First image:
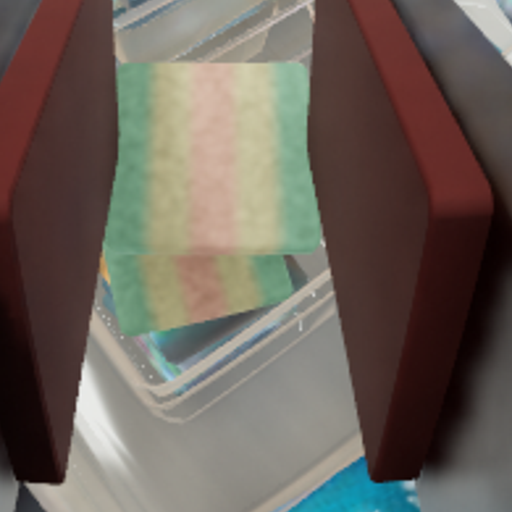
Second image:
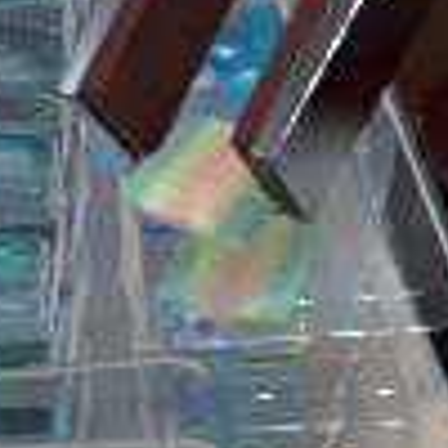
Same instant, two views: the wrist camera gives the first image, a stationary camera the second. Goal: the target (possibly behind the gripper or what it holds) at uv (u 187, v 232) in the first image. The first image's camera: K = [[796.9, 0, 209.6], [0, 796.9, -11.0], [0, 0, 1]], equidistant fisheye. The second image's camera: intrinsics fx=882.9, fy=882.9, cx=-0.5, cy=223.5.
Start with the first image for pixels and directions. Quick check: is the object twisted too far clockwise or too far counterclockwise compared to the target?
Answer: clockwise
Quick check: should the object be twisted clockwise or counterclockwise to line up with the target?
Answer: counterclockwise
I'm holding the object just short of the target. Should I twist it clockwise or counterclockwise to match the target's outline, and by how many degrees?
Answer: Counterclockwise, 14 degrees.
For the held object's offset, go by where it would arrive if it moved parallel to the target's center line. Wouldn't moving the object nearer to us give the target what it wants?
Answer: Yes
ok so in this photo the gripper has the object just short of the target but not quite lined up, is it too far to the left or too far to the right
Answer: too far to the right
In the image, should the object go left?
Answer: Yes
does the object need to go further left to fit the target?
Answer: yes
